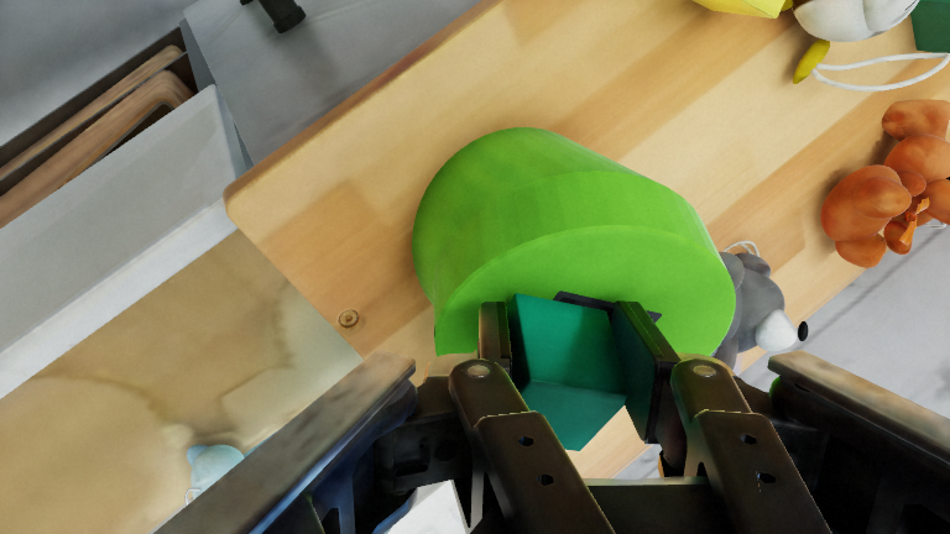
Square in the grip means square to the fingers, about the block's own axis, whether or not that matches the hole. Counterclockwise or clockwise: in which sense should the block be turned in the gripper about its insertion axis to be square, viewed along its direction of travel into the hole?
Counterclockwise
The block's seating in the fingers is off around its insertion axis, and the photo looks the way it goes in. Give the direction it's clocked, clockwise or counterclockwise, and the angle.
clockwise, 18°
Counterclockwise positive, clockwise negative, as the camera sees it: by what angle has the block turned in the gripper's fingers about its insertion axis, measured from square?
-18°
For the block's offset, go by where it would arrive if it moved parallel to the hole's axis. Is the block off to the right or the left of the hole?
It's off to the left.
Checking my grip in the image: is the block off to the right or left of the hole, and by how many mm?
Left, 12.4 mm
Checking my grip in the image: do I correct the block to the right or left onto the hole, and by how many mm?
Right, 12.4 mm
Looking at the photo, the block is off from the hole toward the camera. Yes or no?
Yes
